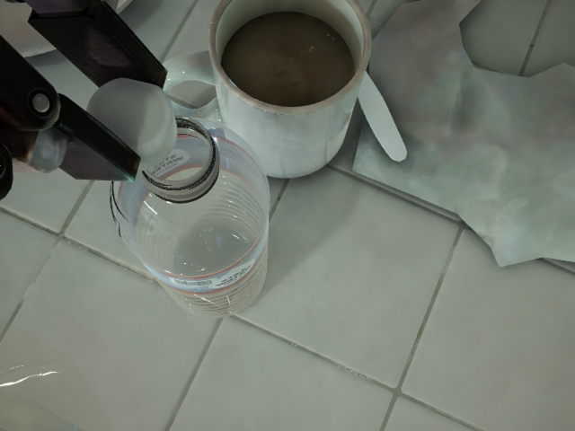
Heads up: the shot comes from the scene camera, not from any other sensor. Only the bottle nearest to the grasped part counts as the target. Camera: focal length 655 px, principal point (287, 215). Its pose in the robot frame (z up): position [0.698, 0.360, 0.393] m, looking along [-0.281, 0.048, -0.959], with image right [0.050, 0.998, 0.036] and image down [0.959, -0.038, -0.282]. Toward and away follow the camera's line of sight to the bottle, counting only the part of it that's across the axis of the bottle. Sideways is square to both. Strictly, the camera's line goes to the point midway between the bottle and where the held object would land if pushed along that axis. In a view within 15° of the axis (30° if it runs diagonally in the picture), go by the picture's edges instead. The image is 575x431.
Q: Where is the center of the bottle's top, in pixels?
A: (174, 148)

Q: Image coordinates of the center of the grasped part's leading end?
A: (134, 132)

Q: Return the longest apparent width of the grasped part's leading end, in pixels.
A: 86 px

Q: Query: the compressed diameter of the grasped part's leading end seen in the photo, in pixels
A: 77 px

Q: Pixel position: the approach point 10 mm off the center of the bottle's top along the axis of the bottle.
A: (170, 136)

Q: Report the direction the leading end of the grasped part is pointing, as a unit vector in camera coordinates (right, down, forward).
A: [-0.10, 0.29, 0.95]

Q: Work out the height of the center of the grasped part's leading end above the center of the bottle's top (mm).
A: 10.3 mm

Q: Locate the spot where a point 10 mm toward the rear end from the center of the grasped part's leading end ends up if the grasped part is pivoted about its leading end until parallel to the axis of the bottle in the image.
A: (128, 118)

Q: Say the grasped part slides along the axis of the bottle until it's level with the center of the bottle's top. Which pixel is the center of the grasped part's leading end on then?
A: (140, 145)

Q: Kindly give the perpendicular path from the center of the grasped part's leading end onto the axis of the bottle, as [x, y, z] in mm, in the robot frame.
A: [1.4, 10.9, 0.0]

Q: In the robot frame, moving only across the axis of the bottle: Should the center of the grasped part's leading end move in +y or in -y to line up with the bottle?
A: +y

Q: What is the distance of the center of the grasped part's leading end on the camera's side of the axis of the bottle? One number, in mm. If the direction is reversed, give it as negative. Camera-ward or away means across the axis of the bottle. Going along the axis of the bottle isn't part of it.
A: -5.1

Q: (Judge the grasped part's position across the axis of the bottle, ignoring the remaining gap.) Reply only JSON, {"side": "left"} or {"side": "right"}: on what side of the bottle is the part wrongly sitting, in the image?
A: {"side": "left"}

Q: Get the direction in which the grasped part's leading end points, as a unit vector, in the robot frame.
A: [0.01, -0.07, -1.00]

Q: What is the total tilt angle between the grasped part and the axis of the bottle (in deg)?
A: 4°
